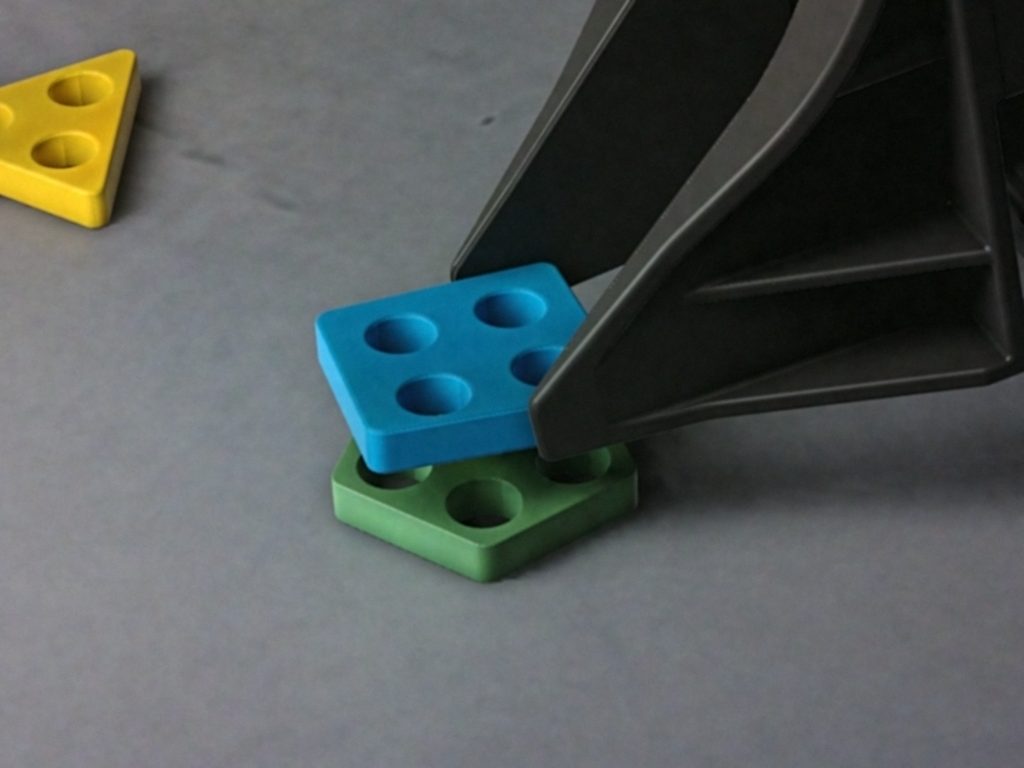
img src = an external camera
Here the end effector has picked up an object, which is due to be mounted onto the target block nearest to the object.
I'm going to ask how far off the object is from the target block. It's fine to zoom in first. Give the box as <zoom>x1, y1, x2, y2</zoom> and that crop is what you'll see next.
<zoom>250, 170, 760, 680</zoom>
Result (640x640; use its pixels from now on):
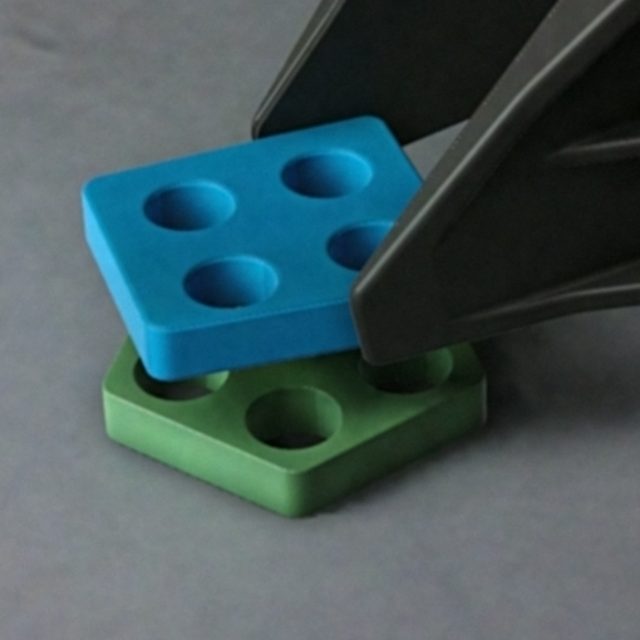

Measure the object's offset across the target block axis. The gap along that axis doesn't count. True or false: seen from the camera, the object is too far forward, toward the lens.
False

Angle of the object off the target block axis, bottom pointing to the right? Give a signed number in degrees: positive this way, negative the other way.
0

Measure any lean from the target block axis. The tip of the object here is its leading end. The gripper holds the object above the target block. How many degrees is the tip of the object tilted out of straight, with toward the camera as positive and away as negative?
+4°

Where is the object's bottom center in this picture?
(275, 276)

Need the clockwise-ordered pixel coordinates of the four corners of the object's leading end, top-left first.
(75, 228), (381, 162), (485, 325), (160, 399)

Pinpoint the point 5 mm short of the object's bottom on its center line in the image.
(273, 245)

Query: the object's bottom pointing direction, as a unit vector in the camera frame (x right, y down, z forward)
[0.04, 0.82, 0.56]

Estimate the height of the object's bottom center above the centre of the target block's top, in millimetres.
11.1 mm

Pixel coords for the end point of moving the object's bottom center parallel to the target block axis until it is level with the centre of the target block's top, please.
(279, 339)

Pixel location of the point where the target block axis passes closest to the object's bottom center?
(290, 280)

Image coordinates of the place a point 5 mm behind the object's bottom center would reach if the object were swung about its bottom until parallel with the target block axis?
(273, 247)
